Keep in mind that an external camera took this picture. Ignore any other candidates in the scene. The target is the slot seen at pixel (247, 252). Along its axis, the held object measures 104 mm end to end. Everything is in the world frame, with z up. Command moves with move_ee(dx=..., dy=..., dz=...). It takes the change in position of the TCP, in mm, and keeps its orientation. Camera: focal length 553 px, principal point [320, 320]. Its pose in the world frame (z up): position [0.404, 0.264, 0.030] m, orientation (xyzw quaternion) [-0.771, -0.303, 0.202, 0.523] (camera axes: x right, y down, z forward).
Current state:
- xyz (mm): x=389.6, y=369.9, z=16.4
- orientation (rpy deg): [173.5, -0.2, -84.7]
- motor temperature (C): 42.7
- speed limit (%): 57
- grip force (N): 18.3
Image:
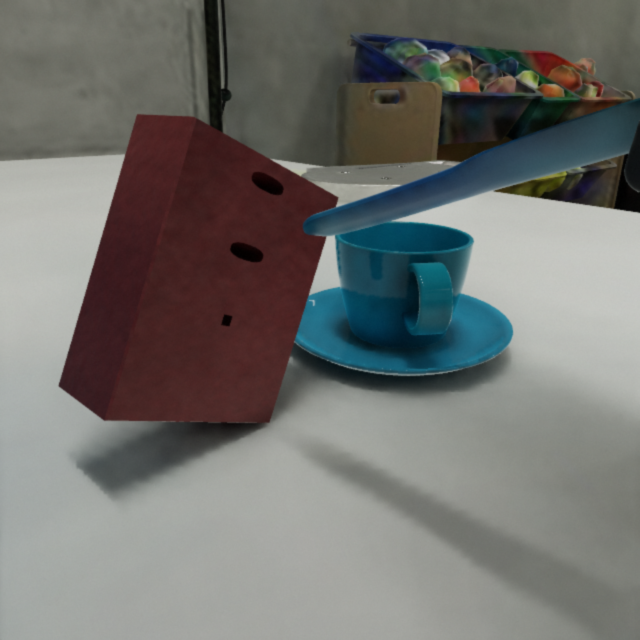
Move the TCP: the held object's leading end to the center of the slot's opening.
move_ee(dx=-21.1, dy=-2.9, dz=-9.1)

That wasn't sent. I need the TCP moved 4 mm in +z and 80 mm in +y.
move_ee(dx=0.0, dy=80.0, dz=4.0)

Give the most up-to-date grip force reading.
18.3 N
